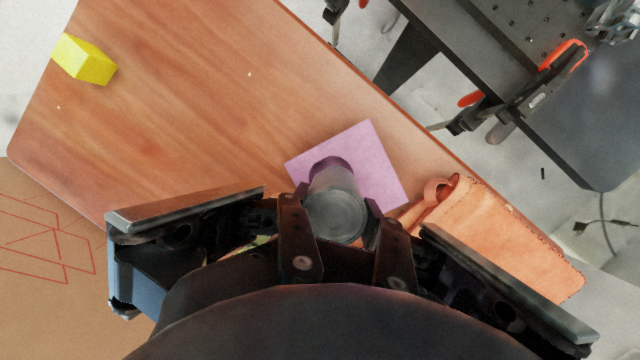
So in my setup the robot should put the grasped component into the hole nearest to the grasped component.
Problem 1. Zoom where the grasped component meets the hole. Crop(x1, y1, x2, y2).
crop(270, 140, 380, 250)
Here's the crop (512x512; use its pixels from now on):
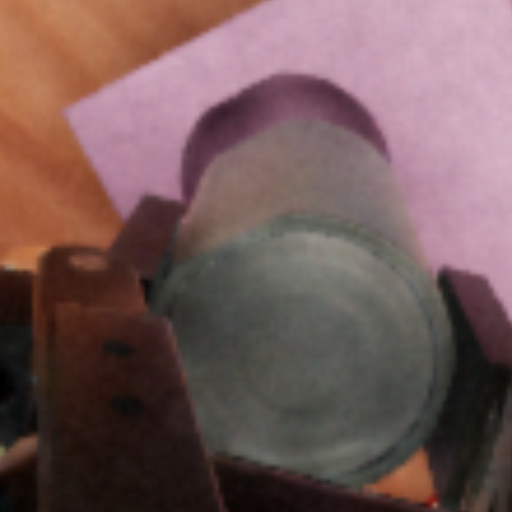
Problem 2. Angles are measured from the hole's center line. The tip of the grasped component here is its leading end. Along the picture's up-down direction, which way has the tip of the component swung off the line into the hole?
Upward
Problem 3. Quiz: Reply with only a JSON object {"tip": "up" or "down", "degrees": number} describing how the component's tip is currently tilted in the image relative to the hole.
{"tip": "up", "degrees": 6}
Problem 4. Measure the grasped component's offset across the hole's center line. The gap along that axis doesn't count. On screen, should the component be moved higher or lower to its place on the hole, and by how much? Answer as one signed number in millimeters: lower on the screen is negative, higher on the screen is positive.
+7.5 mm
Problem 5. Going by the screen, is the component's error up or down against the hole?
The error is down on the screen.
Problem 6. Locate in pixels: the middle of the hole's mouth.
[285, 179]
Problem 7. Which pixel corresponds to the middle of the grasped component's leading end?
[298, 221]
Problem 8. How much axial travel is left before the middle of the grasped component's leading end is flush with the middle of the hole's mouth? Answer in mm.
Can't tell exactly from nearly end-on: roughly 0 to 18 mm. A side view would settle it.
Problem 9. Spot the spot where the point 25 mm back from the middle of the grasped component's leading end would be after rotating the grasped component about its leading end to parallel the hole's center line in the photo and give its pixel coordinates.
[300, 250]
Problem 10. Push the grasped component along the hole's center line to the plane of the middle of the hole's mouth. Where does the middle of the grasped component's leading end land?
[298, 215]
